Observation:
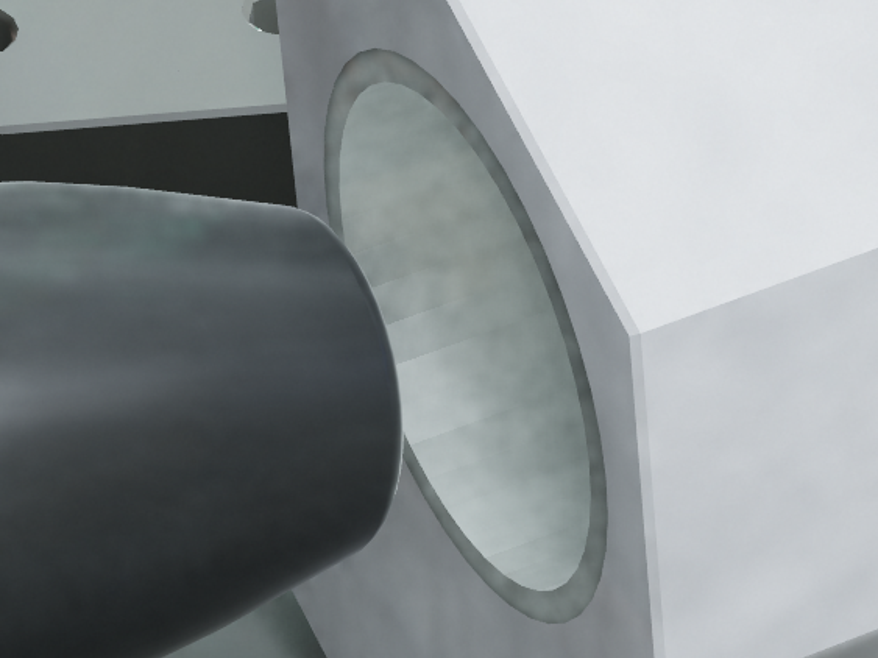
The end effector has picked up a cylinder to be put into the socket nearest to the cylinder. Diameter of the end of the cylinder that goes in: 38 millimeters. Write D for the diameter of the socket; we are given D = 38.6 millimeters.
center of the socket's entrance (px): (462, 337)
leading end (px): (334, 376)
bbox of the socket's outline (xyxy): [340, 82, 590, 589]
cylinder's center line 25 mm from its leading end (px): (12, 441)
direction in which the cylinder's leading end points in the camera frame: [0.86, -0.17, 0.49]
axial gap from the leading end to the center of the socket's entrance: 10.1 mm
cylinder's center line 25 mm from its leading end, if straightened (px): (15, 490)
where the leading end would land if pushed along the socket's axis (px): (460, 332)
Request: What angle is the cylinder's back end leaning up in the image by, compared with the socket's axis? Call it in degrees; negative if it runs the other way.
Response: 8
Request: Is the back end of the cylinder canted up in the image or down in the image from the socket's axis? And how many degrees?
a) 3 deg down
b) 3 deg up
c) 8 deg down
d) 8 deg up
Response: d
